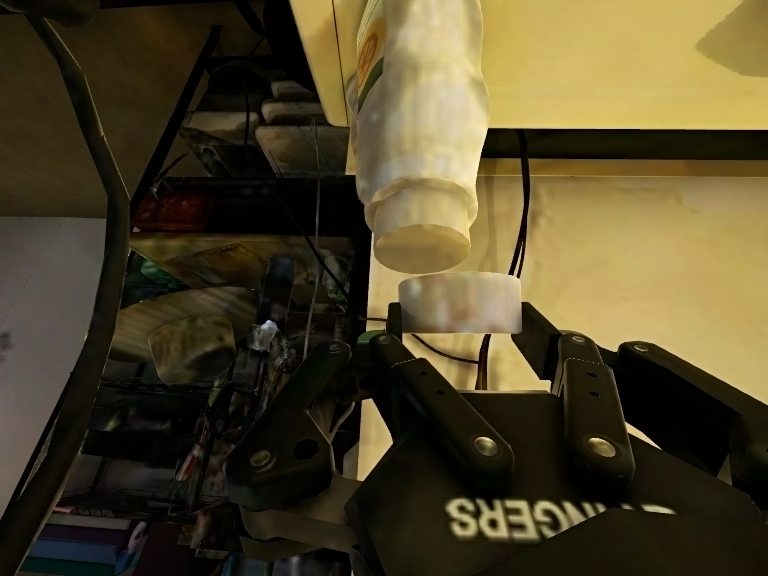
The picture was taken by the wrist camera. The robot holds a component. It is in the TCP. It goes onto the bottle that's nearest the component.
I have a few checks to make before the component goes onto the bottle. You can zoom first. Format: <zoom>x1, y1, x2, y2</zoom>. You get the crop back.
<zoom>310, 110, 570, 370</zoom>
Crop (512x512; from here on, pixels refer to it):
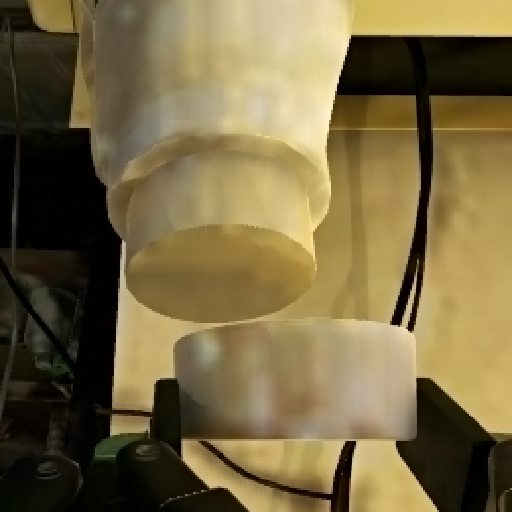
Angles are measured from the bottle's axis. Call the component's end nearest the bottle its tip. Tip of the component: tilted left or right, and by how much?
Right by 2°
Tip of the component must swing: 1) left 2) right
1
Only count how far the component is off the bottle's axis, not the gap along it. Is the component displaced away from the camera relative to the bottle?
No
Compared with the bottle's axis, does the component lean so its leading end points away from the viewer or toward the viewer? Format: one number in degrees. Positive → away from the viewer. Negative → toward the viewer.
-15
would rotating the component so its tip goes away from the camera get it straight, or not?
yes
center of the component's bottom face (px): [288, 340]
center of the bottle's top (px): [219, 281]
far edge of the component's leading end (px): [285, 356]
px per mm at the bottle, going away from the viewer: 1.8
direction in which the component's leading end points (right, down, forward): [0.00, -0.99, 0.15]
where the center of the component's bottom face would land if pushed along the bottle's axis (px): [282, 270]
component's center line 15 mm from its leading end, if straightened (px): [293, 392]
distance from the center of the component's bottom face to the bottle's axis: 18.5 mm
